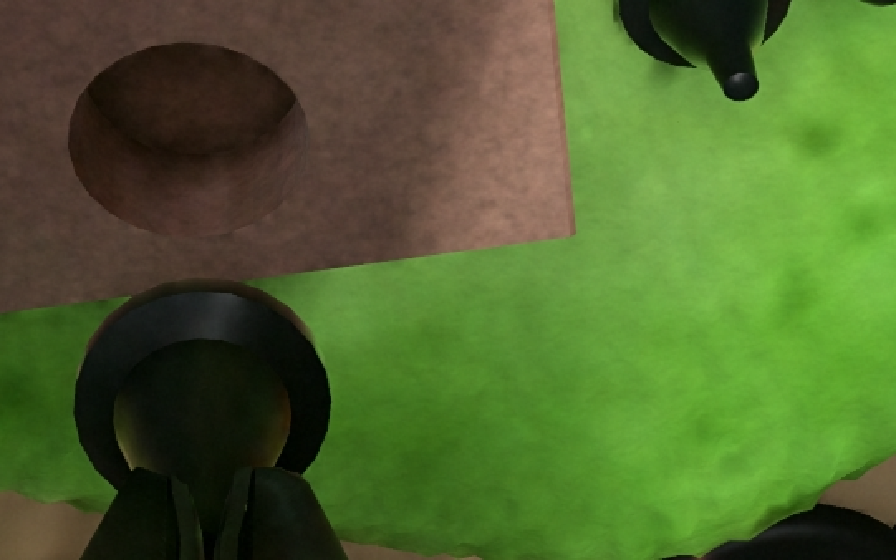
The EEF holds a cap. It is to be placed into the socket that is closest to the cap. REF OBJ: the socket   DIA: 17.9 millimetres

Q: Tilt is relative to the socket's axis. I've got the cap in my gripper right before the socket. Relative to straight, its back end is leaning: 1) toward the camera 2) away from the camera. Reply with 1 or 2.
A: 1
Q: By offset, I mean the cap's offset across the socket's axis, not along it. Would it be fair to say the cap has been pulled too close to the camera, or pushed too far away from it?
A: pushed
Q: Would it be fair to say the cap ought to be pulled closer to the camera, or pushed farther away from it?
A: pulled
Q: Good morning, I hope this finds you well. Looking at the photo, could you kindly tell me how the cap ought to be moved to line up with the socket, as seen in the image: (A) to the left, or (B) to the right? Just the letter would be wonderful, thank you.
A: A
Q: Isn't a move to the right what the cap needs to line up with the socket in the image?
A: No
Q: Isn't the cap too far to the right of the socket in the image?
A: Yes
